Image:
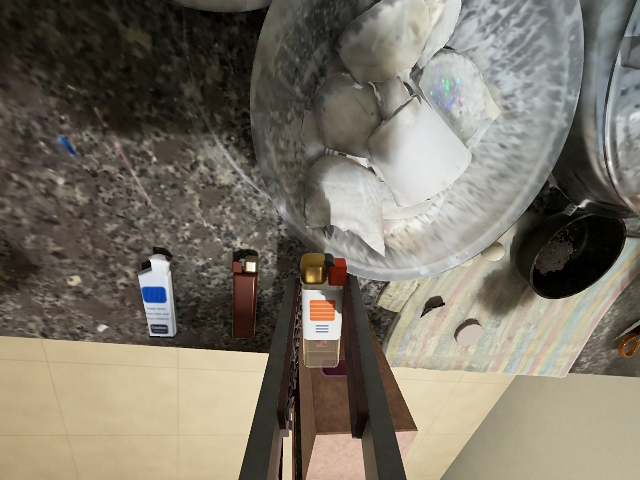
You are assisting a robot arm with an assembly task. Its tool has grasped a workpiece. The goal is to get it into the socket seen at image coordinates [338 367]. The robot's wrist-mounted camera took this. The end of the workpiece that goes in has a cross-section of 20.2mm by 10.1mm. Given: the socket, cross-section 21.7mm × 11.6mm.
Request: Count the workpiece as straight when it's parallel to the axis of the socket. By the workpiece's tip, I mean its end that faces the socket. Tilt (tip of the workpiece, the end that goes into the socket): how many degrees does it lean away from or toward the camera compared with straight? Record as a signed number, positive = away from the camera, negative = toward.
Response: 8°

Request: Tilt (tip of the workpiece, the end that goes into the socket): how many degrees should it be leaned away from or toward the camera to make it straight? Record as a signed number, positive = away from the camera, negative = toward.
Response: -8°

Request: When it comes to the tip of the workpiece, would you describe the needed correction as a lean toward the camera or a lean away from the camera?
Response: Toward

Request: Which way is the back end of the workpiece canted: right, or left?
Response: It's canted left.

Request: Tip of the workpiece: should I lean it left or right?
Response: Left.

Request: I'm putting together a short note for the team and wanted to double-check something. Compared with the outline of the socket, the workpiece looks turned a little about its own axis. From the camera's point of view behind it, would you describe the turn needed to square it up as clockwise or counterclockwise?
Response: Counterclockwise

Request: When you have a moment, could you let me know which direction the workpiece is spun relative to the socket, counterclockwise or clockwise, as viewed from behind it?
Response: Clockwise

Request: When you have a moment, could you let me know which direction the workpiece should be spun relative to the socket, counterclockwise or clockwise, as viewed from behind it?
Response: Counterclockwise

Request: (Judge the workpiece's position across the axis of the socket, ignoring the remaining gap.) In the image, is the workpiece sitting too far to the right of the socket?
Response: No

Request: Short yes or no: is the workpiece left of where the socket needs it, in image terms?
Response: Yes

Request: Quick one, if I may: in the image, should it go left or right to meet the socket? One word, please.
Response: right

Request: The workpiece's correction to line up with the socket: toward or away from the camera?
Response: Away
